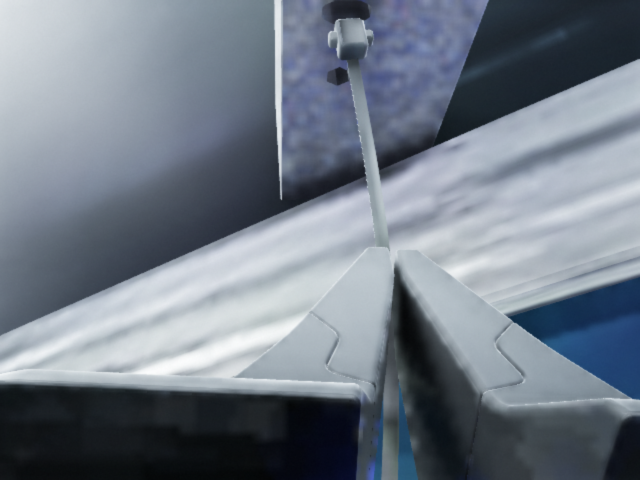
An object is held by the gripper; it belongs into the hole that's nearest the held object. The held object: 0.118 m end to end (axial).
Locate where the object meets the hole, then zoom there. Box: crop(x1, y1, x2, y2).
crop(280, 0, 480, 200)
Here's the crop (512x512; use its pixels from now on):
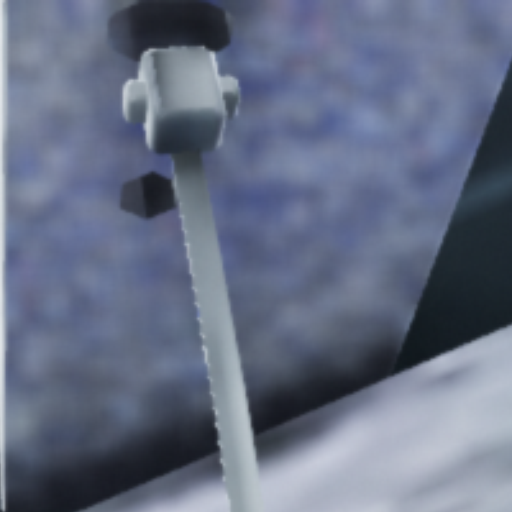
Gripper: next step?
Tilt the object's back end 3° toward the viewer, pivoting on its leading end. Move the object 1.5 mm away from the viewer. Then push it straight in.
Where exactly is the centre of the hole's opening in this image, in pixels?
(169,33)
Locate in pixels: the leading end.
(174,62)
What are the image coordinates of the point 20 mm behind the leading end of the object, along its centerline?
(194,225)
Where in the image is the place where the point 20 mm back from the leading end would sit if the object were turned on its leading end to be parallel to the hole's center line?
(197,217)
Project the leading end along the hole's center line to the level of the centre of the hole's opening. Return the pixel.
(168,20)
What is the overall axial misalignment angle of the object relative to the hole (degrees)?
3
